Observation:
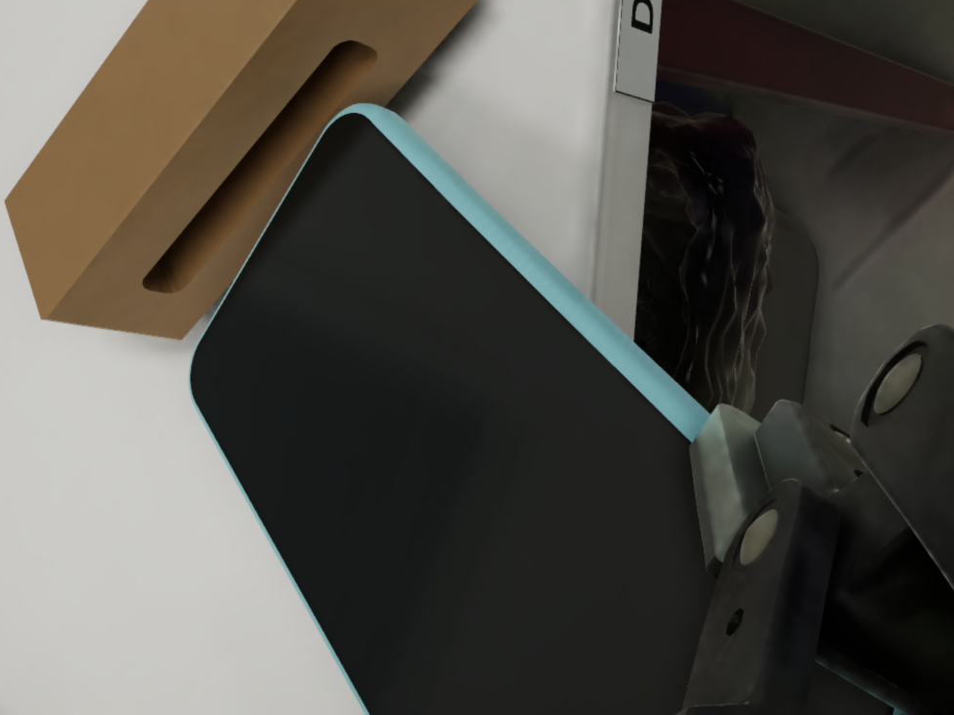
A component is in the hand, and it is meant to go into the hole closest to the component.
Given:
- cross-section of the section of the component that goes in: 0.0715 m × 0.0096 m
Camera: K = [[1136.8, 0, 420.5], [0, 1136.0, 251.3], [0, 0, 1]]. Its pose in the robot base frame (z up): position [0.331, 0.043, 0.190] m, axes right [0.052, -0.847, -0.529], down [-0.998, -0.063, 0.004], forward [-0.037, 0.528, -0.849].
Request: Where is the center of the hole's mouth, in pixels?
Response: x=254, y=175
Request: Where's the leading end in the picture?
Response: x=272, y=239
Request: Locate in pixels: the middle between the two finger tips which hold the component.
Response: x=607, y=656
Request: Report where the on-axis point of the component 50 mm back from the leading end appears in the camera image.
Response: x=391, y=397
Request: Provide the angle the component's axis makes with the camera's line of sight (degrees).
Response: 41°
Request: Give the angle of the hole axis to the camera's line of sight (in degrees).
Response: 50°
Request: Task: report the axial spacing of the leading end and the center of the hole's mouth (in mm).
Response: 15 mm
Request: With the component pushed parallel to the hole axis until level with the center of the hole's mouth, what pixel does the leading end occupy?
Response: x=247, y=188
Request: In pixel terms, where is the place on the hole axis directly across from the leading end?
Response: x=279, y=227
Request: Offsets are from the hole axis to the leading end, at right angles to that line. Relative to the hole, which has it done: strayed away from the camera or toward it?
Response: away
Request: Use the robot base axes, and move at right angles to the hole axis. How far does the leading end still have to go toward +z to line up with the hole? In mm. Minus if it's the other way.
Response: 1
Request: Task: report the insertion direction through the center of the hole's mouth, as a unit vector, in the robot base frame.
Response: [0.68, 0.69, -0.25]
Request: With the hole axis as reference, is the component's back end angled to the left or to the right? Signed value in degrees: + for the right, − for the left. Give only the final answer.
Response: 7
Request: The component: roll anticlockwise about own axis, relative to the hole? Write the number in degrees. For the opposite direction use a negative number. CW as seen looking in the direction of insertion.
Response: 1
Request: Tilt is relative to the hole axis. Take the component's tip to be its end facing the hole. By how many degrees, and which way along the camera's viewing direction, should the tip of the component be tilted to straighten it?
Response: 12° toward the camera
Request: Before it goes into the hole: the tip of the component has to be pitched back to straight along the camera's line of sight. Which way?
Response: Toward the lens
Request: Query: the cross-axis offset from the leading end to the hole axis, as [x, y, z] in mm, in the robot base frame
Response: [2.6, -2.3, 0.8]
